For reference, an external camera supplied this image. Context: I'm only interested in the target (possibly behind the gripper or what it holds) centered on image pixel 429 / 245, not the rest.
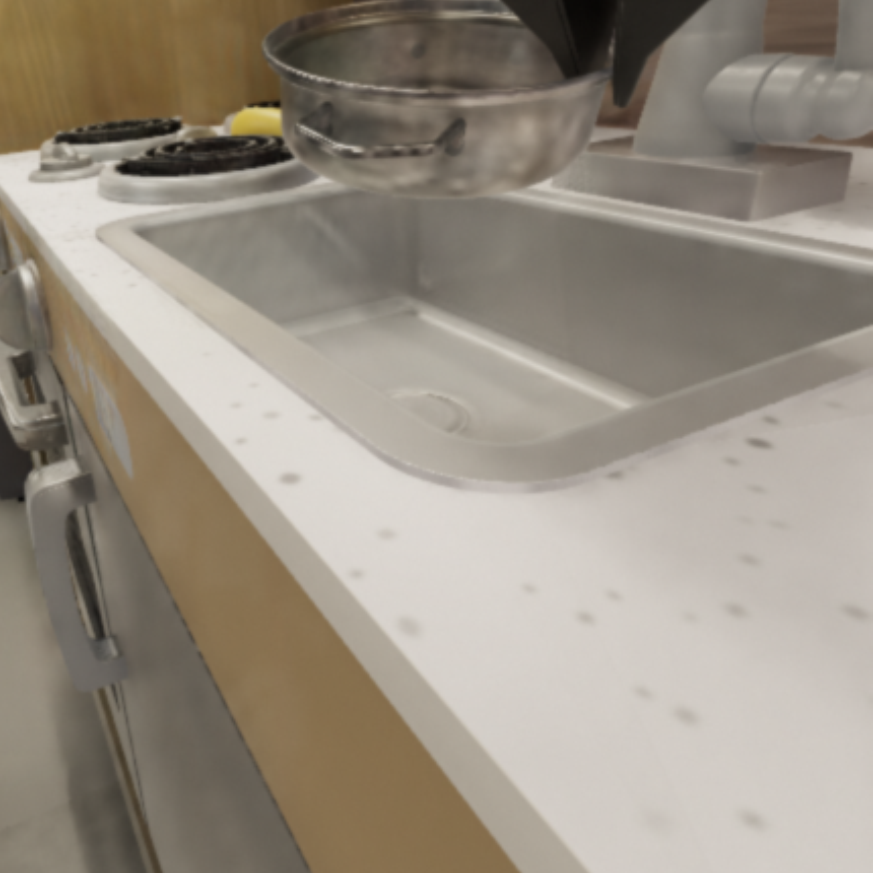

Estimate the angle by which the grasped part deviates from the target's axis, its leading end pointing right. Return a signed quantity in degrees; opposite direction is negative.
-5
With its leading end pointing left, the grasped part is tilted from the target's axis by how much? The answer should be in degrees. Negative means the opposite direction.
5
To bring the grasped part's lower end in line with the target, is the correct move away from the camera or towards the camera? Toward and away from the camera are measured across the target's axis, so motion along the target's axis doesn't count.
away
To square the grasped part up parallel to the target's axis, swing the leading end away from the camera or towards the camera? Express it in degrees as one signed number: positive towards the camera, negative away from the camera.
13
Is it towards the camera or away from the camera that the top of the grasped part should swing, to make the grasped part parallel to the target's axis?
away
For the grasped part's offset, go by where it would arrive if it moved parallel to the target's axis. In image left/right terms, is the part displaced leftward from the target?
Yes
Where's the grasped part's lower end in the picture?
(427, 145)
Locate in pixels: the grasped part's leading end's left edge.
(293, 141)
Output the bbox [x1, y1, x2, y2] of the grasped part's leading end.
[293, 101, 571, 203]
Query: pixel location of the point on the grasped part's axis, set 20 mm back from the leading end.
(435, 76)
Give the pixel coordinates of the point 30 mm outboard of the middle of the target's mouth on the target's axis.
(433, 157)
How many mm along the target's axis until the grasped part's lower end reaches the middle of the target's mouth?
37.3 mm
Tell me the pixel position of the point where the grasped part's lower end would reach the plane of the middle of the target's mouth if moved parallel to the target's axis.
(422, 263)
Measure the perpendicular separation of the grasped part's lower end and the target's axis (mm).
23.0
